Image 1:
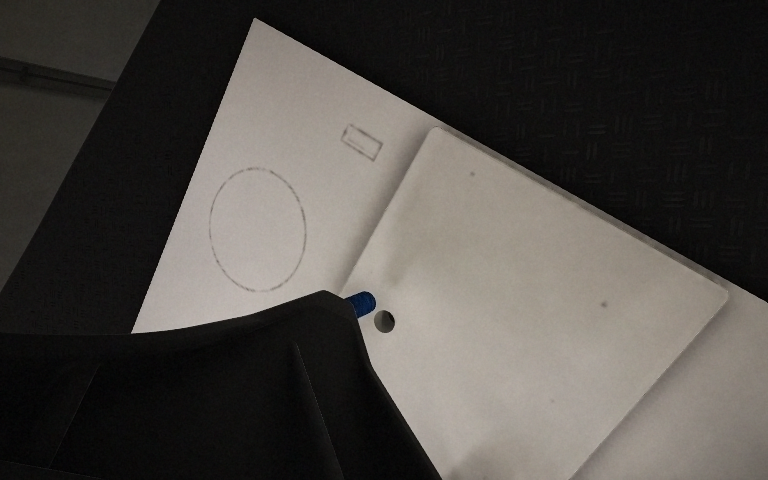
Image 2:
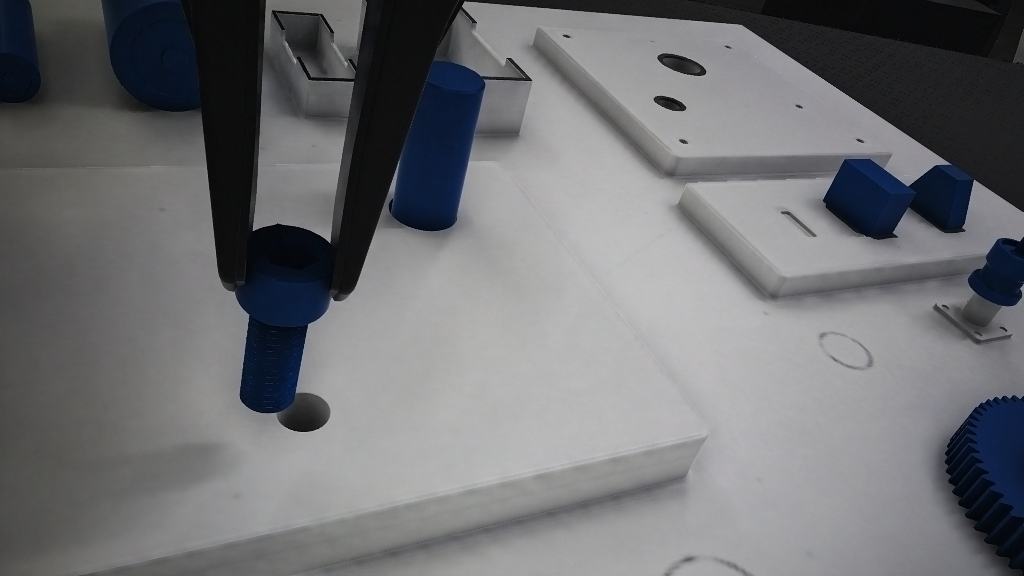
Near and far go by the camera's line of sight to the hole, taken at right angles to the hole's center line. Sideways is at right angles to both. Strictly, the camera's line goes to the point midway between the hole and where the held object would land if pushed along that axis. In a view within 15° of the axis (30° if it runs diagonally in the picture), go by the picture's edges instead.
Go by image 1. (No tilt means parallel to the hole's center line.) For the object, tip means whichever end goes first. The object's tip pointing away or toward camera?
toward
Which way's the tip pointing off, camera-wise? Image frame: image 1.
Toward the camera.
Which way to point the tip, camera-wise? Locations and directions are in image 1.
Away from the camera.
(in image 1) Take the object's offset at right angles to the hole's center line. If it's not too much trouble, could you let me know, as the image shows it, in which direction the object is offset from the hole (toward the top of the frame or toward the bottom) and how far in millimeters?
Toward the top of the frame, 9.7 mm
